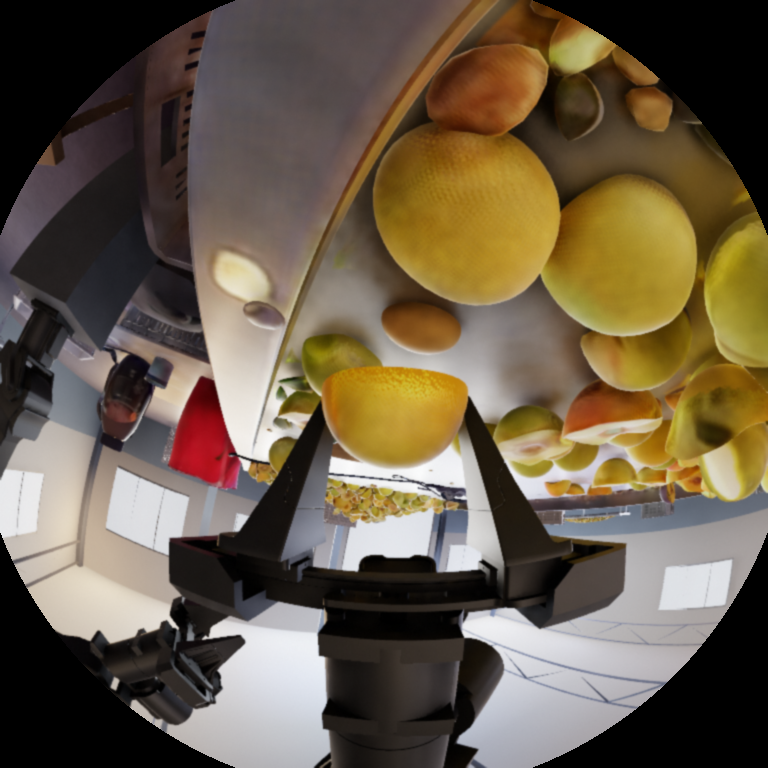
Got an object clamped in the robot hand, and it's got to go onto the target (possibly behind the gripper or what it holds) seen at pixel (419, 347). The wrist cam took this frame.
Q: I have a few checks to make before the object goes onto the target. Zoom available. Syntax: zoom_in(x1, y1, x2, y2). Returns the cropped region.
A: zoom_in(280, 270, 530, 520)
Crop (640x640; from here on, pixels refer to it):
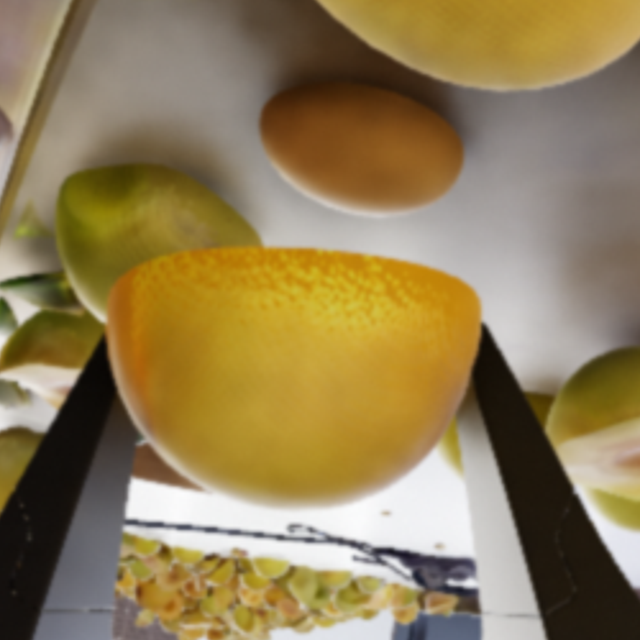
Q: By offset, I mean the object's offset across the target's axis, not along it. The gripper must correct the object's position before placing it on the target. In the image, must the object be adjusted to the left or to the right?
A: To the right
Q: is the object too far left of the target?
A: yes
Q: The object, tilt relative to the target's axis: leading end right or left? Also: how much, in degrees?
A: 7° left
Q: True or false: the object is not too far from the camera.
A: False
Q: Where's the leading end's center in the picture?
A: (296, 320)
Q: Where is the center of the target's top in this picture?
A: (356, 197)
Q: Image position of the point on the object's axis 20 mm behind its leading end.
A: (293, 431)
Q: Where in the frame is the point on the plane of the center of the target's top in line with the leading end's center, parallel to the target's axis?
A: (312, 220)
